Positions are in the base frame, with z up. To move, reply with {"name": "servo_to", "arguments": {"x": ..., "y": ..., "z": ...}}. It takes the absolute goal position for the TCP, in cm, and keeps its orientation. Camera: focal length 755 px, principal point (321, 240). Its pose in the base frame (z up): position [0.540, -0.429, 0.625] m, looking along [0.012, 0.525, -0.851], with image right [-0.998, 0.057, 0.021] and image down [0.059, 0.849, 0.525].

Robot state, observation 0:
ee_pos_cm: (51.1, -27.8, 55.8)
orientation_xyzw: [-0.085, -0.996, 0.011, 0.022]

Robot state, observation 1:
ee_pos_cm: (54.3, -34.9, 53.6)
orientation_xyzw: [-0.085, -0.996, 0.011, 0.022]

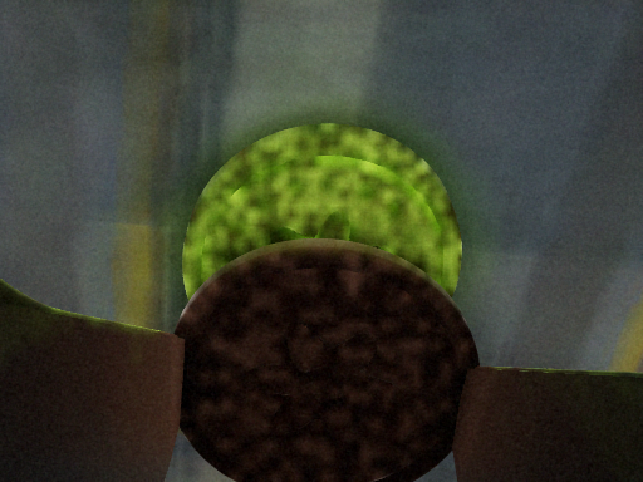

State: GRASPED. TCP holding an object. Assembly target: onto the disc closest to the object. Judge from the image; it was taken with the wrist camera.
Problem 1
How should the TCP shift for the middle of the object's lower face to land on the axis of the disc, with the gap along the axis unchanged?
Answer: {"name": "servo_to", "arguments": {"x": 54.3, "y": -36.1, "z": 53.6}}

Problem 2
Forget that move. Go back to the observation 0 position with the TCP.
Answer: {"name": "servo_to", "arguments": {"x": 51.1, "y": -27.8, "z": 55.8}}
